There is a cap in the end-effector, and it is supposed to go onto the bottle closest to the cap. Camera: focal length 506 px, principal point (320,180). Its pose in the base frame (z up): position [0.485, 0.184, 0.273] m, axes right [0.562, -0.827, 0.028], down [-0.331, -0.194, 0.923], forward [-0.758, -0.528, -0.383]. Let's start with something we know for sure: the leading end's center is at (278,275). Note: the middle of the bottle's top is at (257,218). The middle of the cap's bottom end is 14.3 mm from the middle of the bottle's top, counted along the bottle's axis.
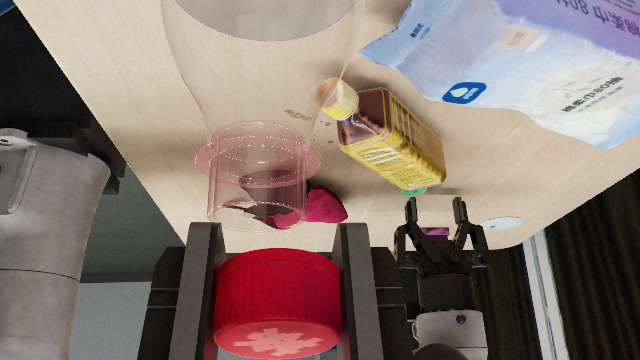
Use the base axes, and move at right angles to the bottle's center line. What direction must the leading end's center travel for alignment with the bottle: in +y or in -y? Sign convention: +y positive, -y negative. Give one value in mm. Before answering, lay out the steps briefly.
Move right ≈ -5.5 mm, along [0.48, -0.88, 0.00]
Move away from the camera ≈ -0.3 mm, along [-0.88, -0.48, 0.00]
y: -5.5 × -0.88 + -0.3 × -0.48 = 5.0 mm
So: 5.0
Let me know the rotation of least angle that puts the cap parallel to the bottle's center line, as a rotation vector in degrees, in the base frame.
[7, -11, 0]
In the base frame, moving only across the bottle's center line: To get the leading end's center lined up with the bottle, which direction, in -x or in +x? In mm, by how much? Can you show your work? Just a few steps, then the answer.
Move right ≈ -5.5 mm, along [0.48, -0.88, 0.00]
Move away from the camera ≈ -0.3 mm, along [-0.88, -0.48, 0.00]
x: -5.5 × 0.48 + -0.3 × -0.88 = -2.4 mm
So: 2.4 mm -x
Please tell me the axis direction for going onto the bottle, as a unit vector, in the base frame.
[0.00, 0.00, -1.00]
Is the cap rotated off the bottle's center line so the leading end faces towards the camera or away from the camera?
Away
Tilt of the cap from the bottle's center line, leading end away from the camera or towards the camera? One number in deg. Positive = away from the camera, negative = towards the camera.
13
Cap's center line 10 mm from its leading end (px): (278,315)
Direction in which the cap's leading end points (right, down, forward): [-0.03, -0.82, 0.57]
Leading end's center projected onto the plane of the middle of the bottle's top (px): (279,219)
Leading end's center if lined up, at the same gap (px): (256,275)
